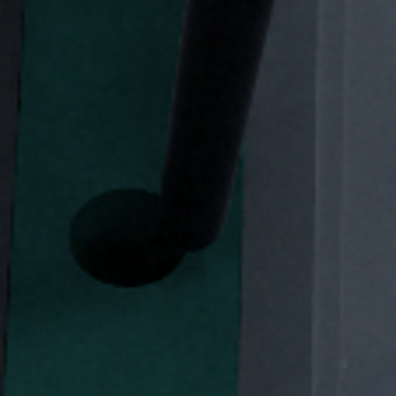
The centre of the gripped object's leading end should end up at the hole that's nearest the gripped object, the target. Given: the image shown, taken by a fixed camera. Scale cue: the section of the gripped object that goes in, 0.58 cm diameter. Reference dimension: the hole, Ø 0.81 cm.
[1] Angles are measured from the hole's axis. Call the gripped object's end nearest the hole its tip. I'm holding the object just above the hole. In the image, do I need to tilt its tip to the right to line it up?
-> Yes
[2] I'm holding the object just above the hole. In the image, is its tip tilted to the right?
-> No
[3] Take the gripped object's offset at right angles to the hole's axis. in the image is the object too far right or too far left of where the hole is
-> too far right
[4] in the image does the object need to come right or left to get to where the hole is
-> left
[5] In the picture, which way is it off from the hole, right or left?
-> right
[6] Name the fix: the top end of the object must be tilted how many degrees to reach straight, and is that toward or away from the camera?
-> 2 degrees away from the camera
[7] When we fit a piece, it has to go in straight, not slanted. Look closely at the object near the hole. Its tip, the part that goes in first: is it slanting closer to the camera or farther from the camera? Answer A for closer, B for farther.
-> B
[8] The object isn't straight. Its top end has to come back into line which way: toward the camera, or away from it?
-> away
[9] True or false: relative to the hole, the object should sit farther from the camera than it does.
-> True
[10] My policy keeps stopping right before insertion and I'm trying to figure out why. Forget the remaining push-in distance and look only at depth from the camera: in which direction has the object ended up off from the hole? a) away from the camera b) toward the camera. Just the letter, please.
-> b
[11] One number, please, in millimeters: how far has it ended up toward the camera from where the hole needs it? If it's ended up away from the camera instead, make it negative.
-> +2 mm
